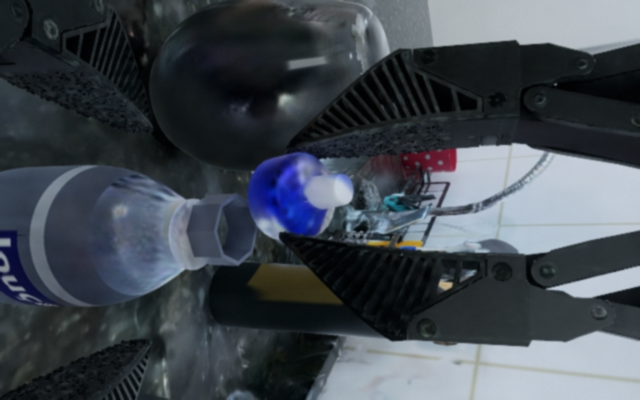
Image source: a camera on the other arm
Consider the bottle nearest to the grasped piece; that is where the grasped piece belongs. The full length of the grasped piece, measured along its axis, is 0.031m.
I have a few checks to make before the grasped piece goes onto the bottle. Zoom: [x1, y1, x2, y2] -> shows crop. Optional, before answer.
[160, 100, 420, 360]
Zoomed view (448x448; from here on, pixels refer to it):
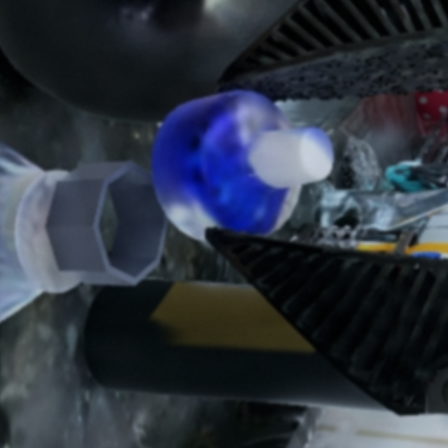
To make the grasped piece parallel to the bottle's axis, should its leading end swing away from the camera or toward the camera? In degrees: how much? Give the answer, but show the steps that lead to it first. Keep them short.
If it were straight, the grasped piece would be seen about 59° from end-on
It's seen about 43° from end-on
Its tail end leans 59 - 43 = 16° toward the camera, so its leading end points away from the camera
Final answer: Toward, 16 degrees
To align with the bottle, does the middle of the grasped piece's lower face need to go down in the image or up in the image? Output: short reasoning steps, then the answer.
Leading end at [205, 170], bottle at [133, 223]
Gap along the axis ≈ 8.0 mm
Pushed straight on, it lands at [173, 172]
Its miss has a component of 49.8 px up in the image
Scale that way ≈ 4.82 px/mm
Offset = 49.8 / 4.82 = 10.3 mm
Final answer: Down
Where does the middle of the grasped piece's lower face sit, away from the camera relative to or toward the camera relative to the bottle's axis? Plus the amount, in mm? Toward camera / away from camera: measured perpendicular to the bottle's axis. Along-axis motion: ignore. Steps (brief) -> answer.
Leading end at [205, 170], bottle at [133, 223]
Gap along the axis ≈ 8.0 mm
Pushed straight on, it lands at [173, 172]
Its miss has a component of 41.6 px away from the camera
Scale that way ≈ 2.8 px/mm
Offset = 41.6 / 2.8 = 14.9 mm
Final answer: Away, 14.9 mm
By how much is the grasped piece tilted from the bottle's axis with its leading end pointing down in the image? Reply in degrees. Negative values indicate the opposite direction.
4
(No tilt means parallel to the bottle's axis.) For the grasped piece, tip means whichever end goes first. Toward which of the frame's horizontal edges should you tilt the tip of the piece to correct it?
Toward the top edge
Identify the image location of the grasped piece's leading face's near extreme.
[149, 171]
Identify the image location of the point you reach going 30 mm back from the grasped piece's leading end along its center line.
[314, 153]
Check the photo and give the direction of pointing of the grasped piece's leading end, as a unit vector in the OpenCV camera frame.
[-0.74, 0.10, 0.66]
